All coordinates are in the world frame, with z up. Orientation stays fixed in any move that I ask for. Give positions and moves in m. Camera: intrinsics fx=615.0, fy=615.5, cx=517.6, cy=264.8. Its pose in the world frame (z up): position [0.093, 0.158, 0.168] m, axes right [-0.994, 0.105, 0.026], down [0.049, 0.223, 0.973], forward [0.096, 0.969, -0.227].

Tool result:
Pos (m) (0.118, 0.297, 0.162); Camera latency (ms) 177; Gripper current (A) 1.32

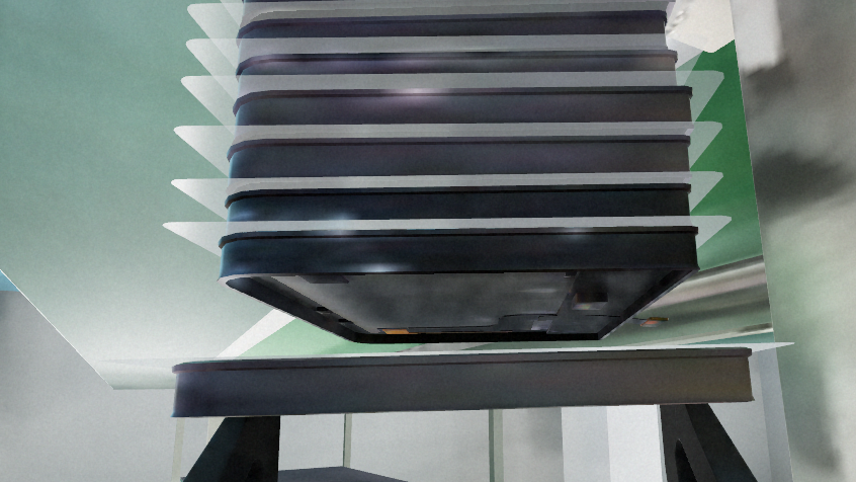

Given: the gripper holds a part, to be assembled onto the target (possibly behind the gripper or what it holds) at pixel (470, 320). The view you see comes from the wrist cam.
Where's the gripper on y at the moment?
0.297 m
